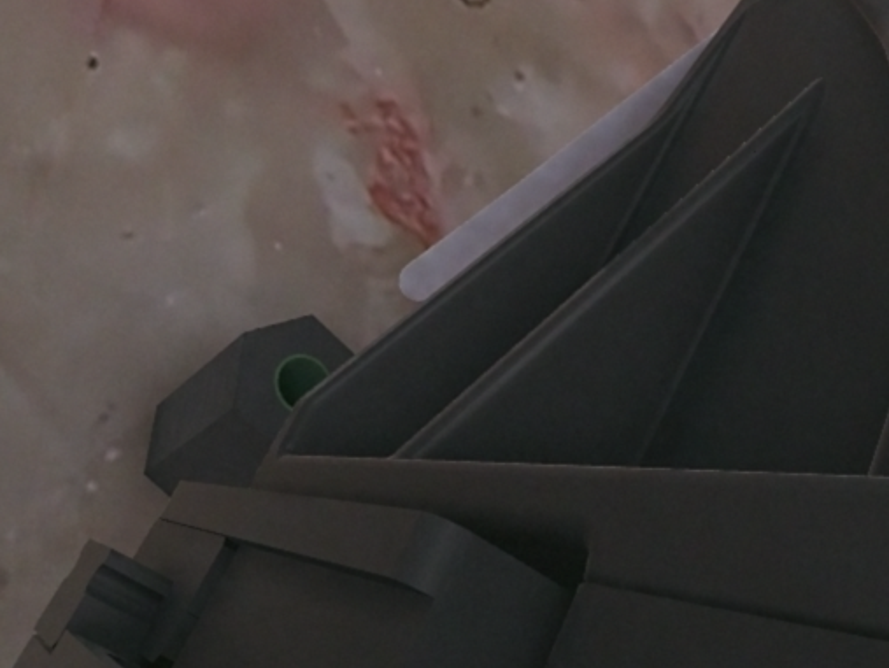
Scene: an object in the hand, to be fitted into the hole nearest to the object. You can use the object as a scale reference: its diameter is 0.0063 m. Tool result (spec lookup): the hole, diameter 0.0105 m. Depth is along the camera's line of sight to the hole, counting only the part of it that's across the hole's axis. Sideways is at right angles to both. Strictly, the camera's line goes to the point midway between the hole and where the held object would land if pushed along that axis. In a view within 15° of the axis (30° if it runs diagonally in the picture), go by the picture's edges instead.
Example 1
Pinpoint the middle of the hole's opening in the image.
(304, 384)
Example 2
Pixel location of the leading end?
(408, 288)
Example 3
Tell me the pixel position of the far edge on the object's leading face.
(419, 281)
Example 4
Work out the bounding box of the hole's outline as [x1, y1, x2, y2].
[277, 357, 329, 412]
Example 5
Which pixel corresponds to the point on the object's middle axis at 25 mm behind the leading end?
(498, 222)
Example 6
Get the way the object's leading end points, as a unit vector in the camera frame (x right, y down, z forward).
[-0.59, 0.44, 0.68]
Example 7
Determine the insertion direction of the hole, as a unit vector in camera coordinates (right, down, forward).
[-0.57, 0.44, 0.69]
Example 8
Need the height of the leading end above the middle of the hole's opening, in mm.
41.6
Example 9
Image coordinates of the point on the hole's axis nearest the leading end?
(420, 302)
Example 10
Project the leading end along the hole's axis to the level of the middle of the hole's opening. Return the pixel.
(293, 372)
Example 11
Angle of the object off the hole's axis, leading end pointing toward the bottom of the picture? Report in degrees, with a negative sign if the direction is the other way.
0
